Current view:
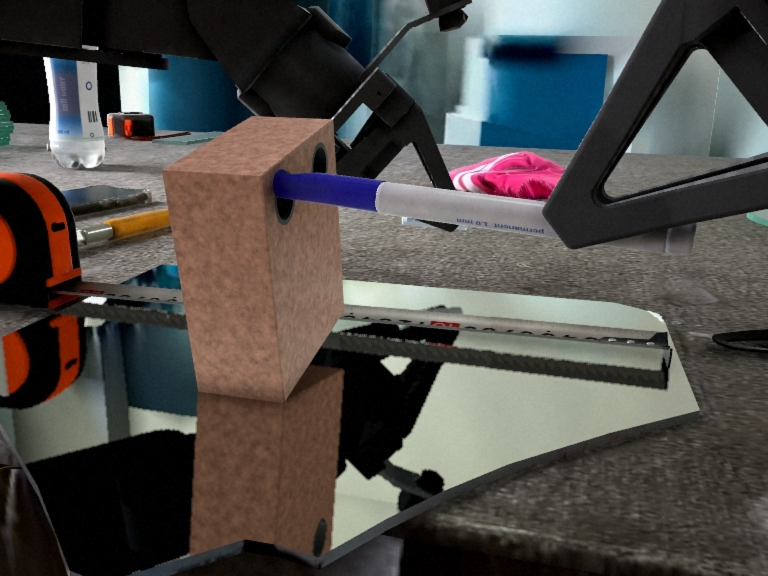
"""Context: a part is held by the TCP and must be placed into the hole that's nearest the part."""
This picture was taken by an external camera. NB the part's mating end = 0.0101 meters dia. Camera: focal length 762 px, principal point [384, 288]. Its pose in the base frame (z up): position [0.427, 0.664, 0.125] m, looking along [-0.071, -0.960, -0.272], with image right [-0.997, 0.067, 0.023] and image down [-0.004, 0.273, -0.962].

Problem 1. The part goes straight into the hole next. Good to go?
Not yet. Tilt the part's back end 3° toward the top of the picture and 8° away from the viewer, pivoting on its leading end. Shift the part 5 mm toward the bottom of the picture and 7 mm away from the viewer. Then guide it straight in.
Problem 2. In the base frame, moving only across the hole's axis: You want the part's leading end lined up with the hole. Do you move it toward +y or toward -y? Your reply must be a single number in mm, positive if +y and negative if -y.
-6
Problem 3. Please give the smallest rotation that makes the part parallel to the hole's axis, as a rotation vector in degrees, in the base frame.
[1, 2, 9]
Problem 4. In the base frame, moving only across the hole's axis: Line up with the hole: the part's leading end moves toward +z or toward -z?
-z
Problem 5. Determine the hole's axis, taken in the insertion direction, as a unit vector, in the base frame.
[0.95, -0.32, 0.00]
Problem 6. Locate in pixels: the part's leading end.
[280, 182]
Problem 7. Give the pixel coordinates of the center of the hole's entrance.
[285, 198]
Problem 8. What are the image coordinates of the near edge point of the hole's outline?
[276, 197]
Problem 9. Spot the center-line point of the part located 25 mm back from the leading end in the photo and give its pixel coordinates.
[345, 191]
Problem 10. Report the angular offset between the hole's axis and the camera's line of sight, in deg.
68
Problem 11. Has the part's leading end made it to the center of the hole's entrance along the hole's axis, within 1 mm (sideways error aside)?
yes
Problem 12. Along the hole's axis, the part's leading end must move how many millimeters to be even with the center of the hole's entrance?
1 mm
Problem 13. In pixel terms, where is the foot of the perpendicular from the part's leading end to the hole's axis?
[287, 198]
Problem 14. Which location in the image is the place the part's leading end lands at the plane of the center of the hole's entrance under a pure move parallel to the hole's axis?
[278, 182]
